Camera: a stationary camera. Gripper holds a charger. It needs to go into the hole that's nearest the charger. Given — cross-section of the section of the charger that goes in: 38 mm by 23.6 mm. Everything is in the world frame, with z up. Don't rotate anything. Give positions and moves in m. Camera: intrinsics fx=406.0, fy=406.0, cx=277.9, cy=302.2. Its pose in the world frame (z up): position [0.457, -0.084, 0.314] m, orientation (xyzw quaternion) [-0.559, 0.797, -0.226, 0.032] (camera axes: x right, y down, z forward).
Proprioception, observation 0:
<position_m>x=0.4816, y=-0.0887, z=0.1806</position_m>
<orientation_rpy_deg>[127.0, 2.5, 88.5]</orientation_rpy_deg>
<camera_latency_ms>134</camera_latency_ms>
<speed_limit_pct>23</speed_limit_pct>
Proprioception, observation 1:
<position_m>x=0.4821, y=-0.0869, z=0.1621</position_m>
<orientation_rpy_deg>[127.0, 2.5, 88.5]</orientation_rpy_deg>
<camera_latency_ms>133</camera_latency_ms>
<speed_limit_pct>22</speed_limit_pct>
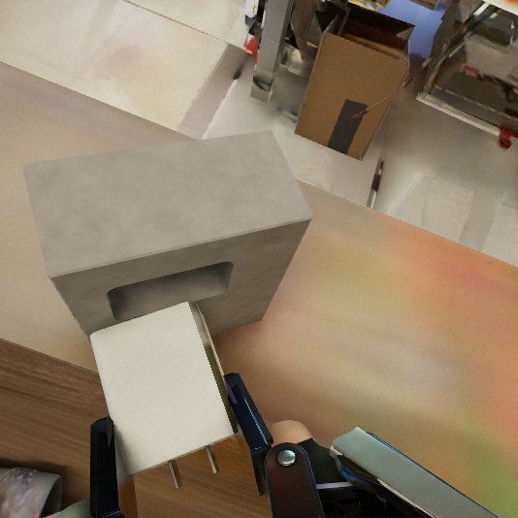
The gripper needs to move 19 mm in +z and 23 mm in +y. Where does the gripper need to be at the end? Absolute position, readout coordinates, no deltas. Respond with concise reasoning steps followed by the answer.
Now at x=0.4821, y=-0.0869, z=0.1621
Move by x=0.0000, y=0.0230, z=0.0190
x: 0.4821 + 0.0000 = 0.4821
y: -0.0869 + 0.0230 = -0.0639
z: 0.1621 + 0.0190 = 0.1811
So: x=0.4821, y=-0.0639, z=0.1811
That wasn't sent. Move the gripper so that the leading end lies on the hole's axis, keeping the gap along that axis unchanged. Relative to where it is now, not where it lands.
x=0.0000, y=-0.0096, z=0.0219
